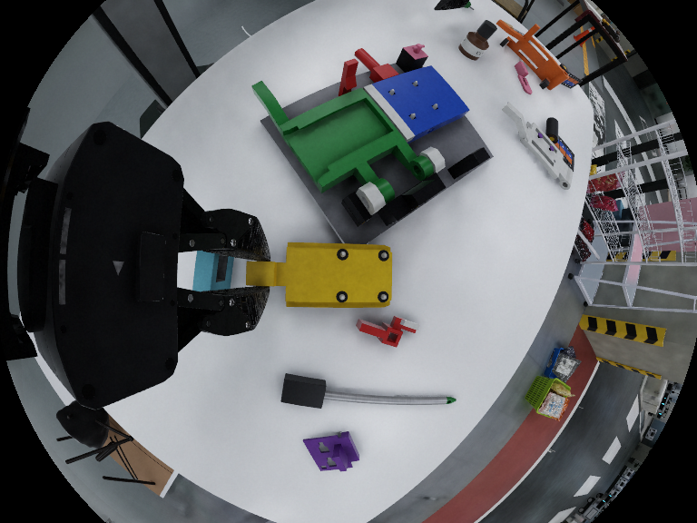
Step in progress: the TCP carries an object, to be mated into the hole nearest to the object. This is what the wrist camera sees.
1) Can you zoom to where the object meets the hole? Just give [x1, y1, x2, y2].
[190, 180, 360, 350]
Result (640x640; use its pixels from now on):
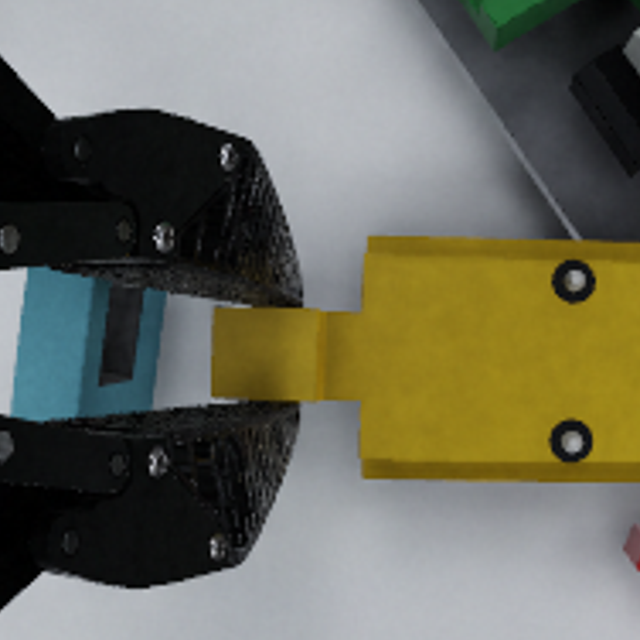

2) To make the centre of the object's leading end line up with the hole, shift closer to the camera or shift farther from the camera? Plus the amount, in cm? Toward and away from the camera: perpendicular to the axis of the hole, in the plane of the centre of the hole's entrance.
Can't tell exactly from this view: probably between 0.60 cm closer and 0.50 cm farther. A closer look or another angle would help.

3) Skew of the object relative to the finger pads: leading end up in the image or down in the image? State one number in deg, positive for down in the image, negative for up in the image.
0.1

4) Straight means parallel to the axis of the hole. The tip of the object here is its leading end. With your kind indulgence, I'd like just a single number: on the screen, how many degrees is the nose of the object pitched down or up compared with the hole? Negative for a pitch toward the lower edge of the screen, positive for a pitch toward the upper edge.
-7.3°

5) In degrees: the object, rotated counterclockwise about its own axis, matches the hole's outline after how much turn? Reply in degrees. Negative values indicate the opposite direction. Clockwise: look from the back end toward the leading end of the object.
2.8
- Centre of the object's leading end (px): [223, 352]
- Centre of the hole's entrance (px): [122, 332]
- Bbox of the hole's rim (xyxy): [100, 284, 143, 382]
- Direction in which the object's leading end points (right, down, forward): [-0.99, -0.02, -0.12]
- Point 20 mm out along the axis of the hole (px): [199, 346]
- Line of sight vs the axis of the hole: 68.9°
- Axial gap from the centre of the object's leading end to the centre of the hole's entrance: 2.67 cm
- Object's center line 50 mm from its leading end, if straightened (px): [437, 387]
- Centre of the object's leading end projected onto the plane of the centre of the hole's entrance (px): [117, 334]
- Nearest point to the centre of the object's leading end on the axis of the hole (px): [226, 351]
